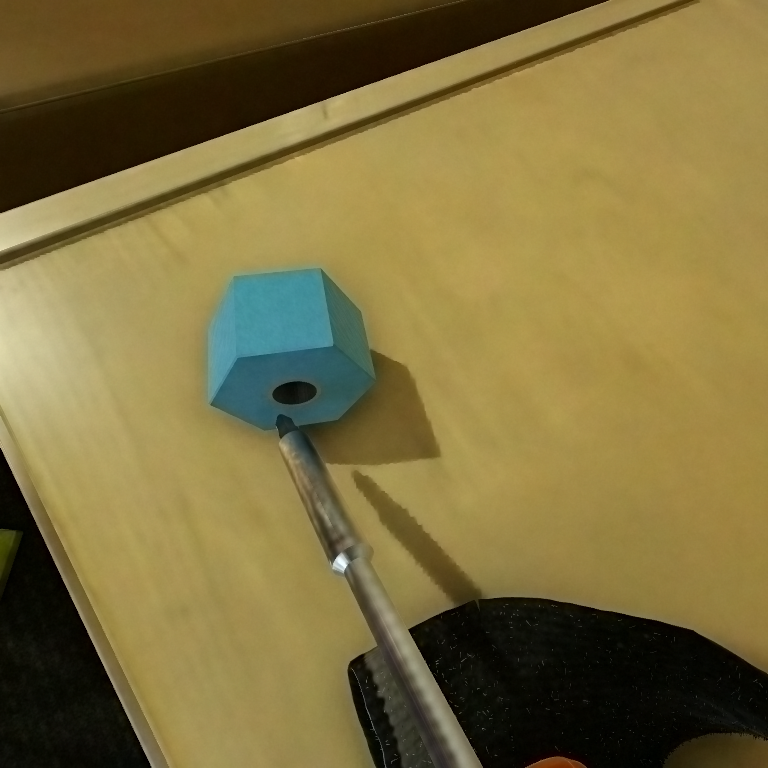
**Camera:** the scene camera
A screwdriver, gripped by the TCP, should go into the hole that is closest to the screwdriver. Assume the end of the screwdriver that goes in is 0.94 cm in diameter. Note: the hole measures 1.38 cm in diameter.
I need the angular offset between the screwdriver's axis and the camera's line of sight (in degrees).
35°
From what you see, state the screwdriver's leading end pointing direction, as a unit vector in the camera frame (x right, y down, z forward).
[-0.44, -0.45, 0.78]
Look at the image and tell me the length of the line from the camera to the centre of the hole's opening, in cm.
14.7 cm
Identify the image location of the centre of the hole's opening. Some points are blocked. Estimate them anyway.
[294, 393]
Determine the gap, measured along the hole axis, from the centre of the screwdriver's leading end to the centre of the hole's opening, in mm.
5.8 mm
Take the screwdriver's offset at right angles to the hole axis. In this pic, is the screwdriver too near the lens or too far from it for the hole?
Too far
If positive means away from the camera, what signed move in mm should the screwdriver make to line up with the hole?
-3.6 mm
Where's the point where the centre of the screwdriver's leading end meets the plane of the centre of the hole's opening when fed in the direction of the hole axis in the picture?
[278, 400]
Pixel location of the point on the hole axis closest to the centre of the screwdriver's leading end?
[296, 409]
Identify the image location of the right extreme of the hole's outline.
[316, 391]
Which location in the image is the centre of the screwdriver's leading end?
[280, 416]
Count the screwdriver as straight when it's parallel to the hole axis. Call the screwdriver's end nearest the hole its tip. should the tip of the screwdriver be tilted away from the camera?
no
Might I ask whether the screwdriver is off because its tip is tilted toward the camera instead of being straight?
No
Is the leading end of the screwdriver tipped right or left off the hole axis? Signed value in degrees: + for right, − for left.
-12
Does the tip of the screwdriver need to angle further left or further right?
Further right
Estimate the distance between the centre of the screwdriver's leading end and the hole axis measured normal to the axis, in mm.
6.3 mm
